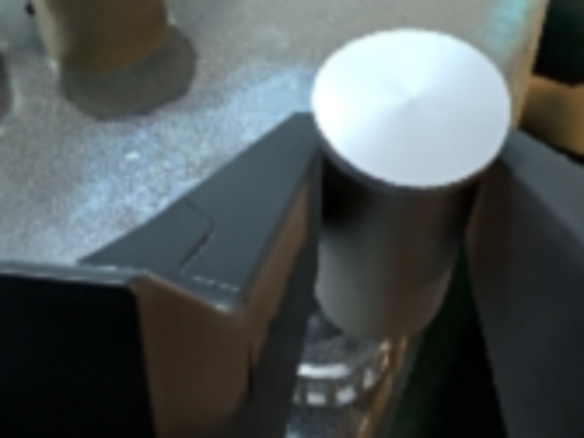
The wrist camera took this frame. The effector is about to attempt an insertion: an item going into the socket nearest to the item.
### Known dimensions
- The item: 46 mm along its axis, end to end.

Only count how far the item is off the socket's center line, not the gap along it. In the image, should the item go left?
Yes

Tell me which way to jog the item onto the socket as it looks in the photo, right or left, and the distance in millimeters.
Left, 9 millimeters

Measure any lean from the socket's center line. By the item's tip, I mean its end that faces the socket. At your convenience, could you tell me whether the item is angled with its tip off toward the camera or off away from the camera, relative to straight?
Away

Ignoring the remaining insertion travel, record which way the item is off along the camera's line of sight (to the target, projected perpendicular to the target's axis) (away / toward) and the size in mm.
Toward, 1 mm

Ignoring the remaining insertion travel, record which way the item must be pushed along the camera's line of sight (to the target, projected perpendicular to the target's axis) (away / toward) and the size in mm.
Away, 1 mm

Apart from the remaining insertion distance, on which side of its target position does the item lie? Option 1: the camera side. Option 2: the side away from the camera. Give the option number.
1
